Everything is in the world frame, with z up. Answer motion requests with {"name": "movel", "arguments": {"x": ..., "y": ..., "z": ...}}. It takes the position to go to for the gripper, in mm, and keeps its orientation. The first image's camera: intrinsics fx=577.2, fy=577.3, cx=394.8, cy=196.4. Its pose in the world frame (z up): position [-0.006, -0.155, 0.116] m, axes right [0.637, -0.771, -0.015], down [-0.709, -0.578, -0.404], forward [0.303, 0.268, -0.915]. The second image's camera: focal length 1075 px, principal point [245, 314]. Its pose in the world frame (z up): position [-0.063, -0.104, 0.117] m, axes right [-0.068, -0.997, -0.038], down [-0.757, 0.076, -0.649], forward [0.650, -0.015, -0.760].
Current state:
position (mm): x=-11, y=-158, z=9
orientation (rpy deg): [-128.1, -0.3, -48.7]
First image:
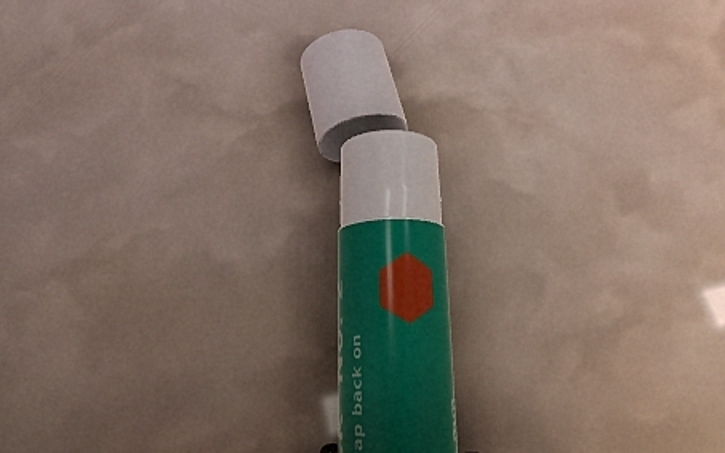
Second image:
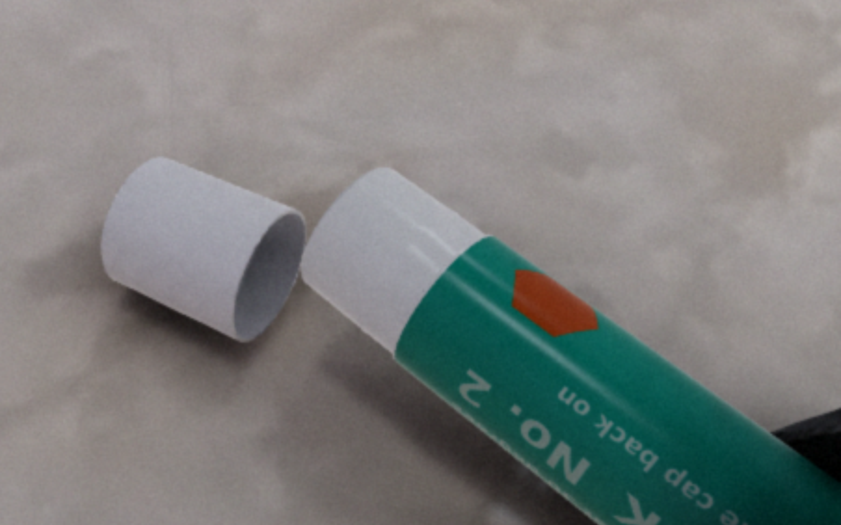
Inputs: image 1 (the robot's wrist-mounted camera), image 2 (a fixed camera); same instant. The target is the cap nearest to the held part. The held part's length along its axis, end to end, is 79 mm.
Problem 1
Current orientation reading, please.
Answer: [-128.1, -0.3, -48.7]
